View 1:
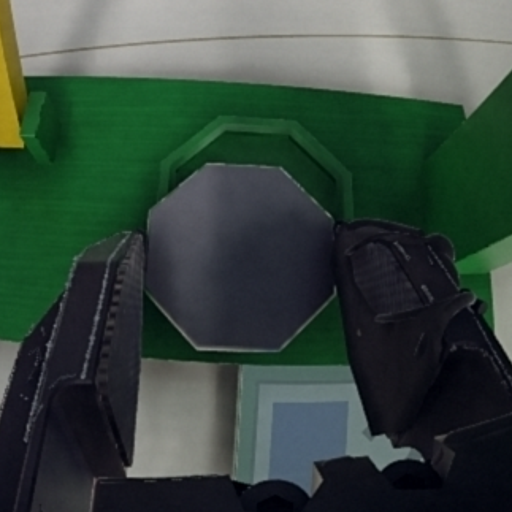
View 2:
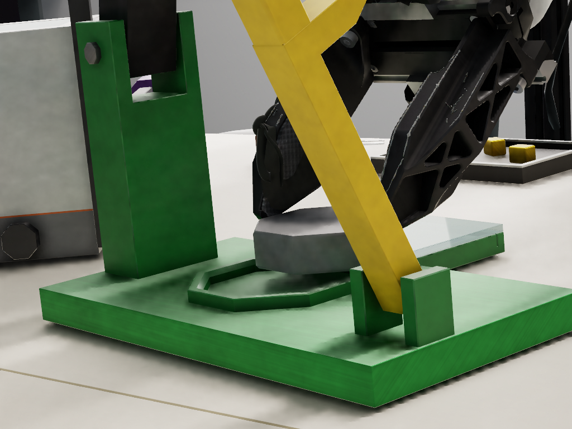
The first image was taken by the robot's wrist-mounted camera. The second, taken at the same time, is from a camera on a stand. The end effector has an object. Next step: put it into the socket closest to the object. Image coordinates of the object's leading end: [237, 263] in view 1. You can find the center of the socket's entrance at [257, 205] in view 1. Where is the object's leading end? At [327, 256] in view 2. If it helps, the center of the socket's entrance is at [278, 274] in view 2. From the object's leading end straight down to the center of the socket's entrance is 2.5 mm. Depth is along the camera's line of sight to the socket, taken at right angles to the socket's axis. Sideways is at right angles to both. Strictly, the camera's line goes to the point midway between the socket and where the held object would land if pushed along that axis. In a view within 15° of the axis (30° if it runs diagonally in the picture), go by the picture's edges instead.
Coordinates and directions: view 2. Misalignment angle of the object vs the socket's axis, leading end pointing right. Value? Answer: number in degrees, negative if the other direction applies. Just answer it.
0
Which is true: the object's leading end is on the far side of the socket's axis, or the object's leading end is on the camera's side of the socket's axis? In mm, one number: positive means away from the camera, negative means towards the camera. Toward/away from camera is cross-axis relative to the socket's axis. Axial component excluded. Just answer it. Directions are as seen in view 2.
7
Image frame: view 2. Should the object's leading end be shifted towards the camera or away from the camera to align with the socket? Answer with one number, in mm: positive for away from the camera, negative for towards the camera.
-7
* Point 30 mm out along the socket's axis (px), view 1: [274, 156]
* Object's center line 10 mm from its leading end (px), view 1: [241, 254]
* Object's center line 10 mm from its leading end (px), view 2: [325, 225]
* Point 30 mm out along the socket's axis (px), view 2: [269, 179]
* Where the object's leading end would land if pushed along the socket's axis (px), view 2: [328, 264]
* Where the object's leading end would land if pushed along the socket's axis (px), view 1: [236, 265]
